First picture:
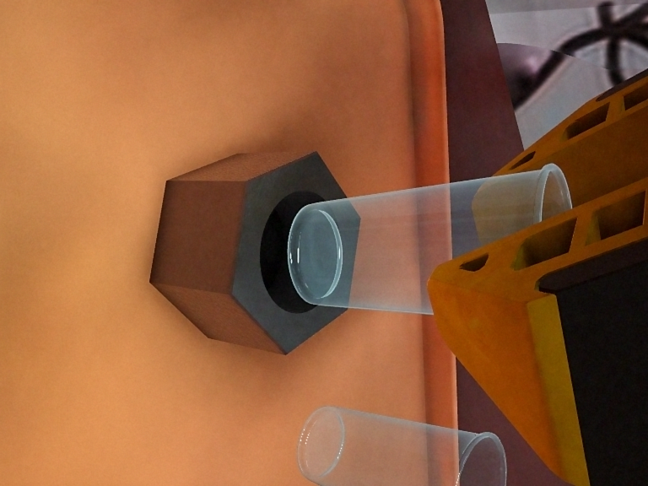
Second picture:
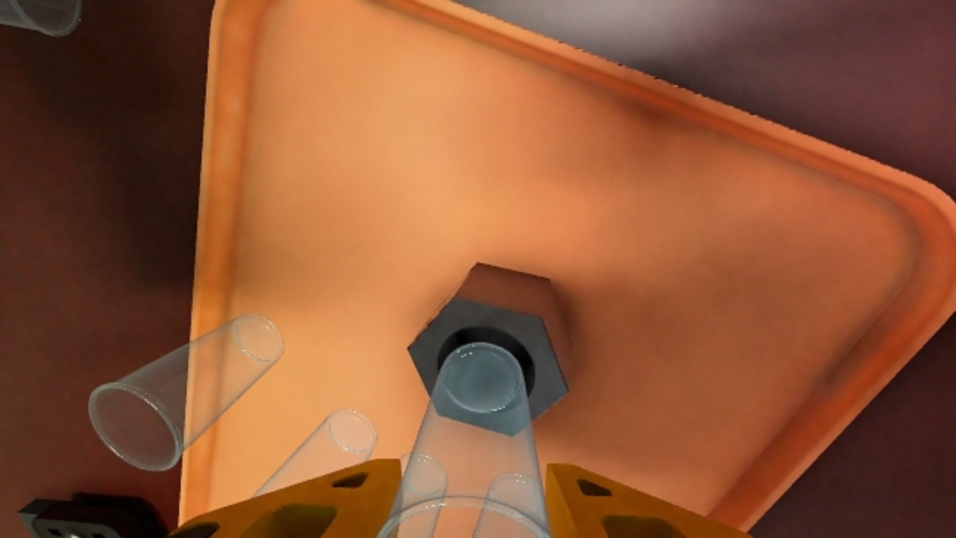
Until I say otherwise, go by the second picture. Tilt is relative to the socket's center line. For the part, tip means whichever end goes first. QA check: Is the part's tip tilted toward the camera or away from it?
The tip is tilted 4° away from the camera.

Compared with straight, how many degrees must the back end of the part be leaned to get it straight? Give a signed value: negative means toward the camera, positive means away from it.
+4°

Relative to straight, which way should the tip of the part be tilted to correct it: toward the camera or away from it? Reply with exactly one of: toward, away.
toward

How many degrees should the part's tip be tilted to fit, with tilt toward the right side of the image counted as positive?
10°

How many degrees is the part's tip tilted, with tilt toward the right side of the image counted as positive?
-10°

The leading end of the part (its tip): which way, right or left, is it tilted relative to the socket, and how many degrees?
Left, 10°
